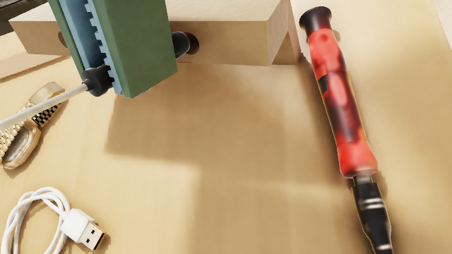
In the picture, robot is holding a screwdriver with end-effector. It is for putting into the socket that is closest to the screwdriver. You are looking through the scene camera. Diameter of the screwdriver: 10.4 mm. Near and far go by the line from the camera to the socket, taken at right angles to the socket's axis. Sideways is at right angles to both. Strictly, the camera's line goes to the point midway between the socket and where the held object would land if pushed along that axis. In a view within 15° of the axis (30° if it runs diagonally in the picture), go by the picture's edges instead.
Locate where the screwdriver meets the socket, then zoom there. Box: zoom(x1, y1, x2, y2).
zoom(130, 0, 230, 100)
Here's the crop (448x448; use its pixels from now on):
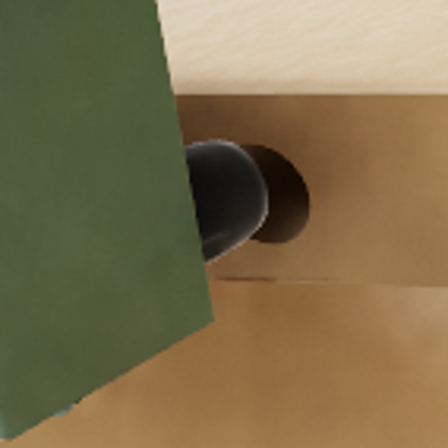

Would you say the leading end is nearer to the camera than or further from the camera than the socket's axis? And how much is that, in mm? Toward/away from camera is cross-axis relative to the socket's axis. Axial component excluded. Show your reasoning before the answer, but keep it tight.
Leading end at (235, 186), socket at (261, 195)
Gap along the axis ≈ 7.3 mm
Pushed straight in, it lands at (268, 154)
Its miss has a component of 33.1 px nearer to the camera
Scale that way ≈ 7.89 px/mm
Offset = 33.1 / 7.89 = 4.2 mm
=> 4.2 mm nearer

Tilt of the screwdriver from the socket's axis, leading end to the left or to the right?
Right

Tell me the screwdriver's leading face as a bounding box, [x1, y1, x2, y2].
[197, 136, 275, 234]

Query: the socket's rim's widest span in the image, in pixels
111

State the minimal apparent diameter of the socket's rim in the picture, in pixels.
85

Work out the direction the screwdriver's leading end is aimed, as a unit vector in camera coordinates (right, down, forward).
[0.51, -0.48, 0.71]

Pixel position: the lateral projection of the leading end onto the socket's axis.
(229, 227)
